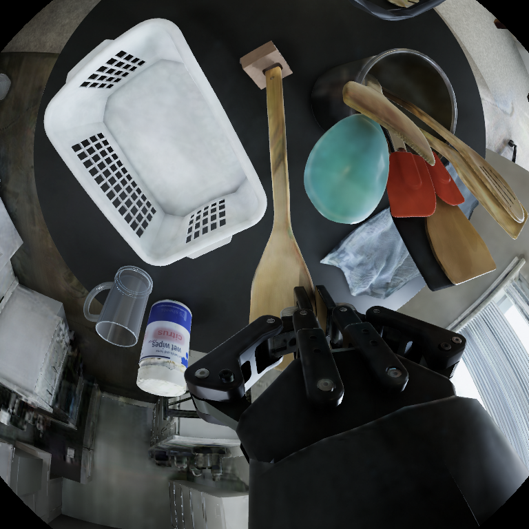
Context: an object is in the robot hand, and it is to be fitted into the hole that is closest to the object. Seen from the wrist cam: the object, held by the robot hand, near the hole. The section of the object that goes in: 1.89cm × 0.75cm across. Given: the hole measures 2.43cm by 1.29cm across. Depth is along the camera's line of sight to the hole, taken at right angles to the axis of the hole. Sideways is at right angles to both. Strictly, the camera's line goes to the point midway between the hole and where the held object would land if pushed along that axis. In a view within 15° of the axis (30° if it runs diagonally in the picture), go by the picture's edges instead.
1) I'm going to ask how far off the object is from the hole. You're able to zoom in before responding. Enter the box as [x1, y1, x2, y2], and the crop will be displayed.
[240, 20, 340, 120]
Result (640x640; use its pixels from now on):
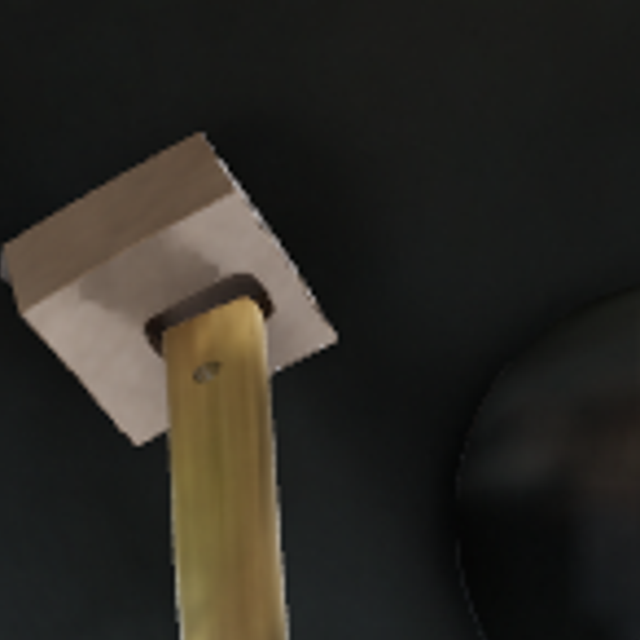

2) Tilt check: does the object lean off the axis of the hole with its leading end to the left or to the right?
Right

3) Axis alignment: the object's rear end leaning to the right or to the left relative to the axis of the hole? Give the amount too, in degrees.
11 deg left

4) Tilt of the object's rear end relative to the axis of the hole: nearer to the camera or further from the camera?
Further

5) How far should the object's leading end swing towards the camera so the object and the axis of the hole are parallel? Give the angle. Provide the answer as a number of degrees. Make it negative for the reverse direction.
-8

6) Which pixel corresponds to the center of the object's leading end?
(212, 320)

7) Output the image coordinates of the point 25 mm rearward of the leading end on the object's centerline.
(217, 400)

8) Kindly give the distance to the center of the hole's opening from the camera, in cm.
30.4 cm

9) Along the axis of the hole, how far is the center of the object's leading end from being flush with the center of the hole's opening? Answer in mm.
2 mm

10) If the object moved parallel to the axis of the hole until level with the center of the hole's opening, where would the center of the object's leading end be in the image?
(210, 316)

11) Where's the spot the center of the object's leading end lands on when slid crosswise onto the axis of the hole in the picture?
(210, 323)

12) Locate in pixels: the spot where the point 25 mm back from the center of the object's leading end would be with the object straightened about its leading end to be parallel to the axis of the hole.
(238, 378)
